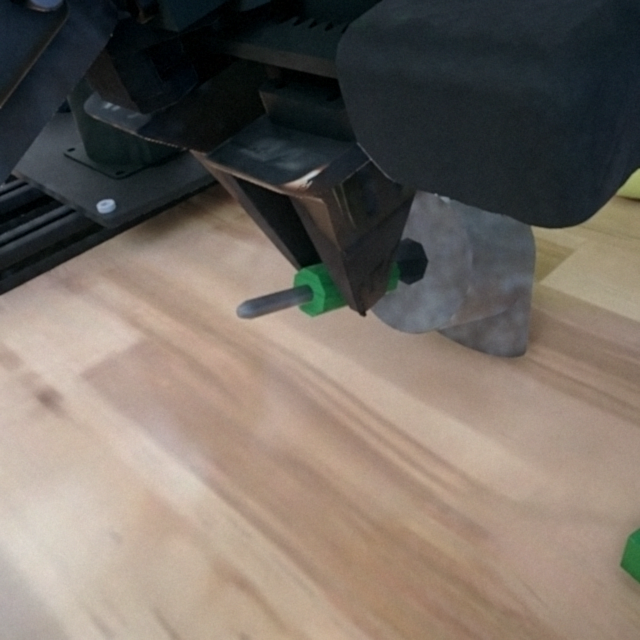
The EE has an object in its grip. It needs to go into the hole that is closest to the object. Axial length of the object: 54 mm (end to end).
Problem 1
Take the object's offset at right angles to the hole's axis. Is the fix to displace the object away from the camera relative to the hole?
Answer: Yes
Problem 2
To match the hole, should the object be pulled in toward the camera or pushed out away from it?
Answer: Pushed out
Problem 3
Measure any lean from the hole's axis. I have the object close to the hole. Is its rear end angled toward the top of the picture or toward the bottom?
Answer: Bottom
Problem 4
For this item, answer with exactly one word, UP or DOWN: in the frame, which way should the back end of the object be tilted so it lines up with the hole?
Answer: UP
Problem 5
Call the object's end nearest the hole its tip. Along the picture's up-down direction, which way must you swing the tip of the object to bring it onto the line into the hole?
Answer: Downward
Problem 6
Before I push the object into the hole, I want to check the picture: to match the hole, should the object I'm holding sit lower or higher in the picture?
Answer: higher
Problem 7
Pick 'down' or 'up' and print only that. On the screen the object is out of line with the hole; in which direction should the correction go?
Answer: up
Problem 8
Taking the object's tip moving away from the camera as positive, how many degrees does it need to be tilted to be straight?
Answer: 6°
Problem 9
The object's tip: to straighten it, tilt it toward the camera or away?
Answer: Away, by 6°.
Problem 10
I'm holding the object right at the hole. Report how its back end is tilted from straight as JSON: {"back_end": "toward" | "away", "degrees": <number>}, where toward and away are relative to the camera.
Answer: {"back_end": "away", "degrees": 6}
